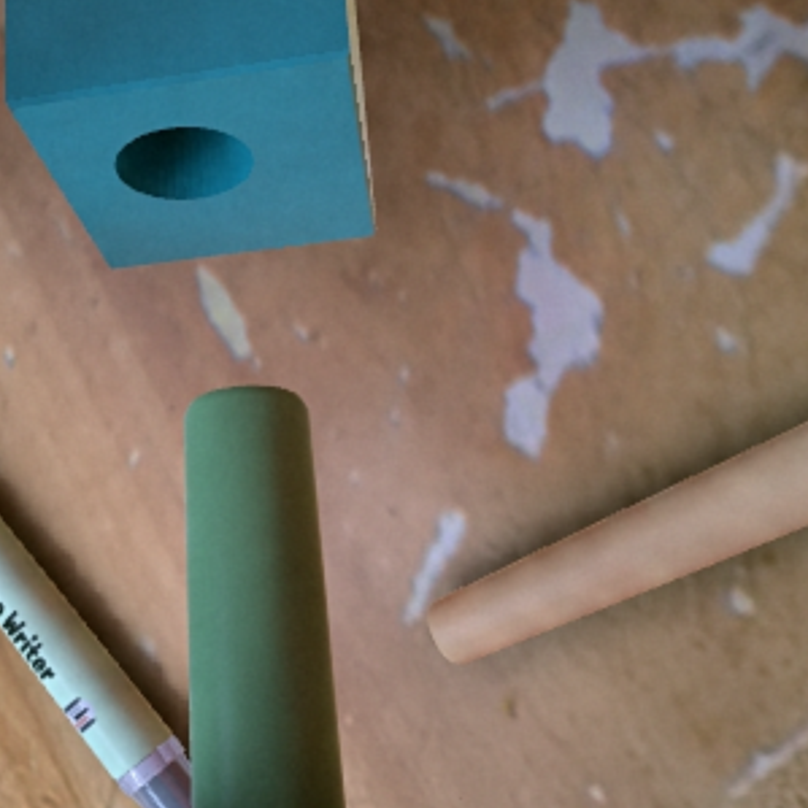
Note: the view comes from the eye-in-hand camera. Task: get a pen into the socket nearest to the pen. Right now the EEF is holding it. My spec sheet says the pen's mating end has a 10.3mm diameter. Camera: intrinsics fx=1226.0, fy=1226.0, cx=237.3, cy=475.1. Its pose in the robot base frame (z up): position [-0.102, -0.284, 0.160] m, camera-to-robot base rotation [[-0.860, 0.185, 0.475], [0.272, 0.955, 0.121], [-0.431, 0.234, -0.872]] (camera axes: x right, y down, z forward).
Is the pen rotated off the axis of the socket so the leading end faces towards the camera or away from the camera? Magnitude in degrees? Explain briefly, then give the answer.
Leading end at [245, 403]
20 mm back along its center line: [260, 671]
If it were straight, that would be at [261, 672]
The difference has a component of 0.8 px towards the camera
At about 1.81 px/mm, that's 0.8 / 1.81 = 0.4 mm
Its tail end leans asin(0.4 / 20) = 1° that way, so its leading end points away from the camera
=> Away, 1°
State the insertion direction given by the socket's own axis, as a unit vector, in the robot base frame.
[0.00, -0.90, -0.44]
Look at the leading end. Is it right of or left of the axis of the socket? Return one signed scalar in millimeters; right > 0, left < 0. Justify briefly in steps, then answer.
Leading end at [245, 403], socket at [184, 165]
Gap along the axis ≈ 23.0 mm
Pushed straight in, it lands at [230, 130]
Its miss has a component of 47.5 px right
Scale that way ≈ 12.26 px/mm
Offset = 47.5 / 12.26 = 3.9 mm
=> 3.9
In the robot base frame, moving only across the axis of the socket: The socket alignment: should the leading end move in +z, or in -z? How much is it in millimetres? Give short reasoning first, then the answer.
Move right ≈ -3.9 mm, along [-0.86, 0.22, -0.45]
Move away from the camera ≈ 4.9 mm, along [0.50, 0.38, -0.77]
z: -3.9 × -0.45 + 4.9 × -0.77 = -2.0 mm
=> -z, 2.0 mm
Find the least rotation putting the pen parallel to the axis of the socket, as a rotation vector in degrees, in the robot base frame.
[-1, 0, 0]
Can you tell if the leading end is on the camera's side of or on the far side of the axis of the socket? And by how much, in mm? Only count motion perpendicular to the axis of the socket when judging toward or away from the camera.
Camera's side, 4.9 mm
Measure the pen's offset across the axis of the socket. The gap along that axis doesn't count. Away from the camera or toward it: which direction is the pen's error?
Toward the camera.
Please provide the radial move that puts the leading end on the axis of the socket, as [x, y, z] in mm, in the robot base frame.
[5.8, 1.0, -2.0]
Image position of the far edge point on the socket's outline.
[187, 199]
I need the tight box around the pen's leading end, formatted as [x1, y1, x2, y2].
[182, 379, 308, 424]
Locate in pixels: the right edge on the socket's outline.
[253, 161]
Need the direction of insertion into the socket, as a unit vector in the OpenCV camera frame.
[-0.05, -0.96, 0.28]
